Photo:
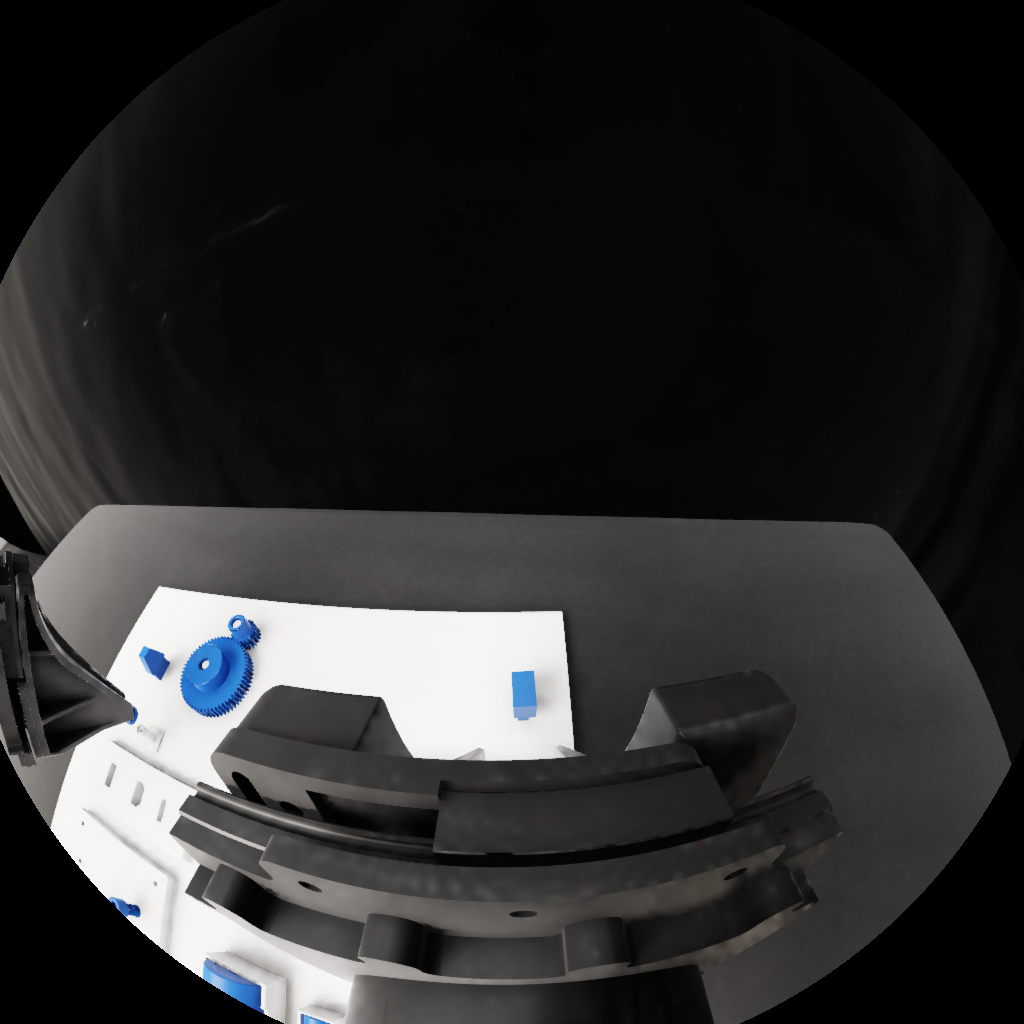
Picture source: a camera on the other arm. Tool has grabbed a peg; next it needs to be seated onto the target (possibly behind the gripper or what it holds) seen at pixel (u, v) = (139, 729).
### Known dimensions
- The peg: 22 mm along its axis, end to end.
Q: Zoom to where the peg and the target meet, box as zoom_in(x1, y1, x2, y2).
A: zoom_in(90, 660, 190, 760)
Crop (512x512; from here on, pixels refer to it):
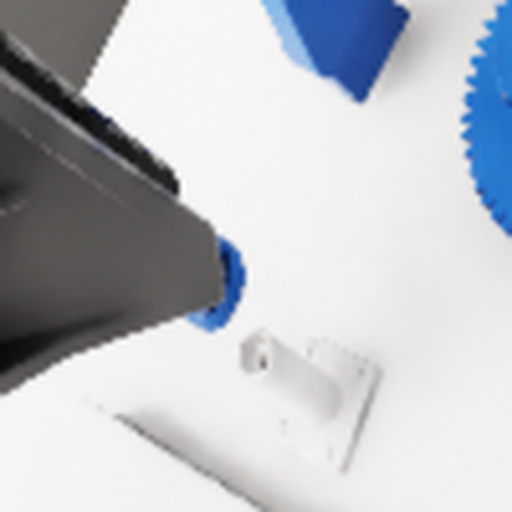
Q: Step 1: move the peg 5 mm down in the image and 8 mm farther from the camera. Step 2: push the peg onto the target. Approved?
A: No. That move goes the wrong way. Swing the peg's top 5° up in the image, pivoting on its lower end. Move the peg 5 mm down in the image and 8 mm closer to the camera. Then guide it straight on.
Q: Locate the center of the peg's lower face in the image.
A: [218, 287]
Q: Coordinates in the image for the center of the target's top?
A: [253, 354]
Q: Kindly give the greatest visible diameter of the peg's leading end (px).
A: 95
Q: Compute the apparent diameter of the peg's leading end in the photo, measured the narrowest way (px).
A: 55
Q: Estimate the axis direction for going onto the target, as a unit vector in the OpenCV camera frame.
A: [0.03, 0.79, 0.62]
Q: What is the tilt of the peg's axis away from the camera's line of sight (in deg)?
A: 55
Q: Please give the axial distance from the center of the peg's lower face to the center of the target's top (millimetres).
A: 5
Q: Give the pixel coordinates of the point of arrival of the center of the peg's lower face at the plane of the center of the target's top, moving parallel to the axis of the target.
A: [241, 304]
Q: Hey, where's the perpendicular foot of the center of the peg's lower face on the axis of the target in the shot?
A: [229, 337]
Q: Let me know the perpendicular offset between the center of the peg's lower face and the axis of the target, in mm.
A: 9
